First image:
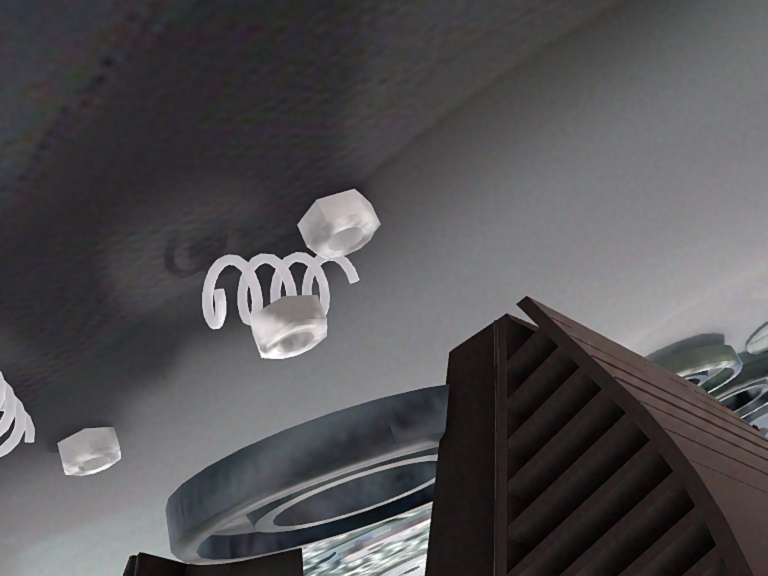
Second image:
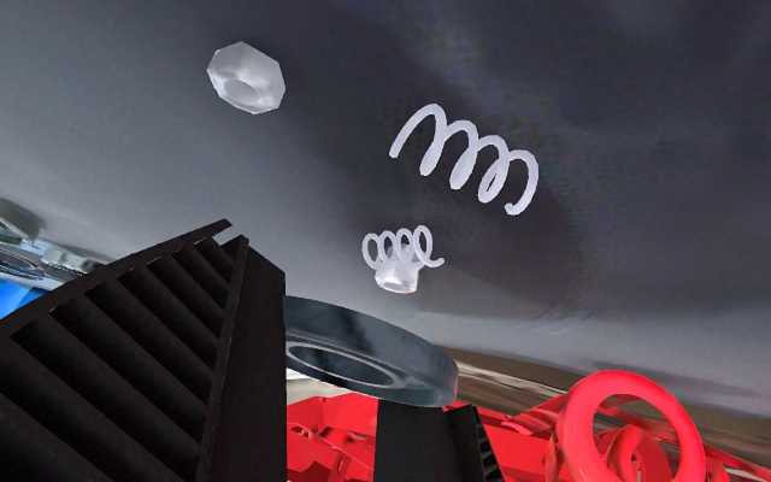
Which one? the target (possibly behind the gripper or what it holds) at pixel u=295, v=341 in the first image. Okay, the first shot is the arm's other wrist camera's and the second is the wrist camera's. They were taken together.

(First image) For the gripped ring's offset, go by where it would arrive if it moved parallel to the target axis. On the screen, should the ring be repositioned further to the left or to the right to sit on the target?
It should be repositioned further to the left.
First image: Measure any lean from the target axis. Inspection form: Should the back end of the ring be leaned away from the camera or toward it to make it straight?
The back end should be leaned 4.3° toward the camera.
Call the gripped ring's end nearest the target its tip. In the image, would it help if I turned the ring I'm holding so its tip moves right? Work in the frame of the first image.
No
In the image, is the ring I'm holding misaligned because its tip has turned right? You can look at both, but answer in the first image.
Yes
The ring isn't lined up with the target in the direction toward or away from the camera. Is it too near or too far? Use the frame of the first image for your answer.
Too far
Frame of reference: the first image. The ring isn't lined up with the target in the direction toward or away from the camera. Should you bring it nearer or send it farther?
Nearer
